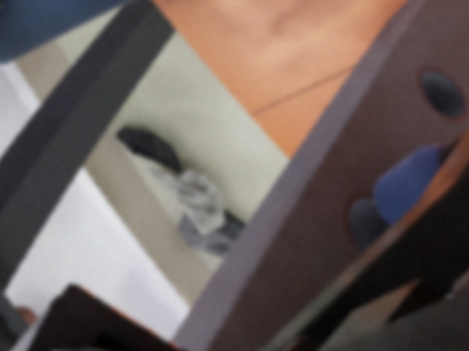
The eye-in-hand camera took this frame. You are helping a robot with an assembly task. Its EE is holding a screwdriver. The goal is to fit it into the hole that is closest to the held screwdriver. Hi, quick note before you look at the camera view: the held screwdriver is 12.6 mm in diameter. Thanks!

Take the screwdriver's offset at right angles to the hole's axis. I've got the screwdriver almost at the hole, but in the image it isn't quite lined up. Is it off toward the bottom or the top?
top
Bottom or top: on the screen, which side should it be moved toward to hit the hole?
bottom
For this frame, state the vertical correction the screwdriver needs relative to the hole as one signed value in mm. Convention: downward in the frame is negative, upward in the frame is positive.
-1.8 mm
